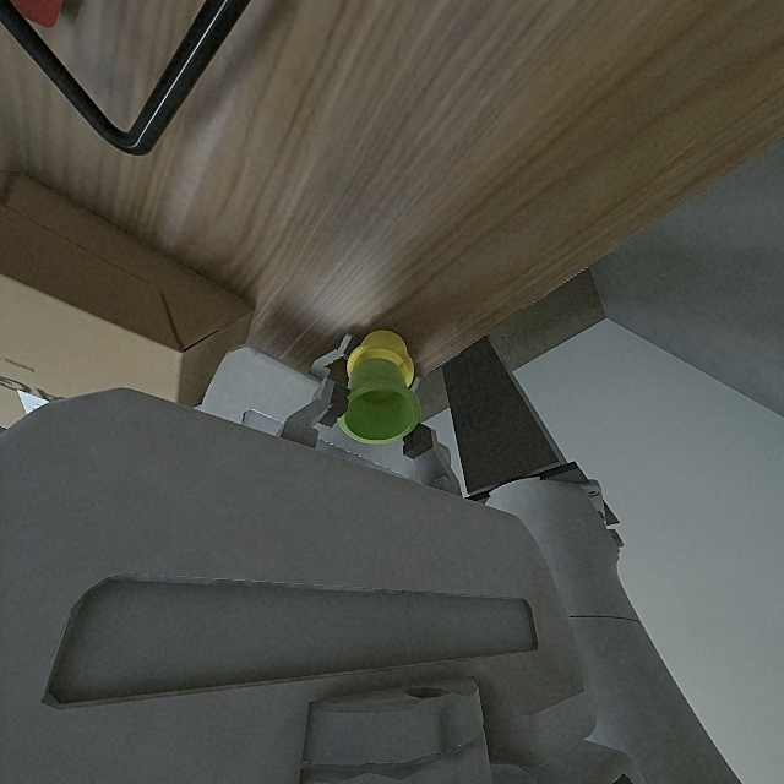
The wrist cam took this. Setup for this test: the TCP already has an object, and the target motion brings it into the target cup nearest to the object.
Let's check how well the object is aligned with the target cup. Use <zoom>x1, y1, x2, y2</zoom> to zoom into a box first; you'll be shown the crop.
<zoom>270, 320, 430, 480</zoom>
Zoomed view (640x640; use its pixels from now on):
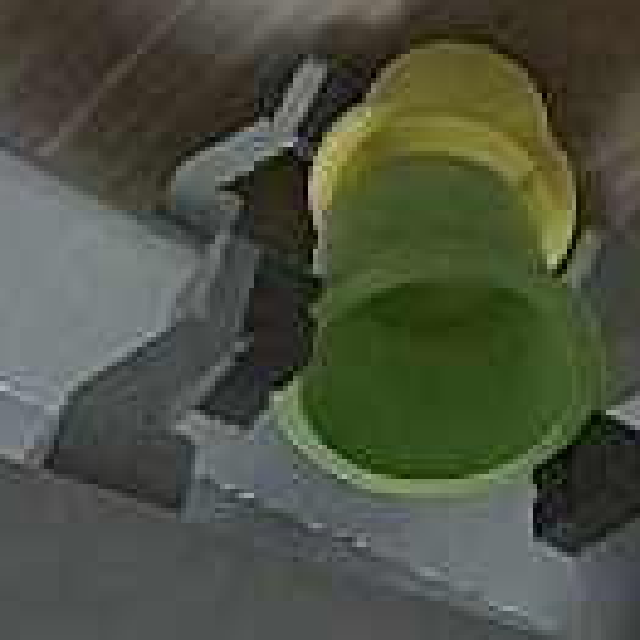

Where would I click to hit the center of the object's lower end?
(427,246)

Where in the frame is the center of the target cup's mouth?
(441,213)

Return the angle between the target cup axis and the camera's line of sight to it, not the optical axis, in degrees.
35

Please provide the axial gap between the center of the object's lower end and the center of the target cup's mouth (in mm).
21.2

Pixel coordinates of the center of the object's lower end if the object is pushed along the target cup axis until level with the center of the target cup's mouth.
(438,183)

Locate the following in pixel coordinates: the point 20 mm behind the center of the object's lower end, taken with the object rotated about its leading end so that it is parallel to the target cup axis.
(414,317)

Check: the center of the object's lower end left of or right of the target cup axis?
left

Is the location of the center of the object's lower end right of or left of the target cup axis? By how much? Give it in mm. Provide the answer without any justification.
1.5 mm left

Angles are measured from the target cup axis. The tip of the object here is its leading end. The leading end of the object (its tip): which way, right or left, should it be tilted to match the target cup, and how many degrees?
Right, 9°

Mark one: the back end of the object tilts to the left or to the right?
right

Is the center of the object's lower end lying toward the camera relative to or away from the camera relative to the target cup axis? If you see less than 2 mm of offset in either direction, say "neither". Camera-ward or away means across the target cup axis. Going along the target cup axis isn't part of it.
toward

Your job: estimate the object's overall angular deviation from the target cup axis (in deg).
9
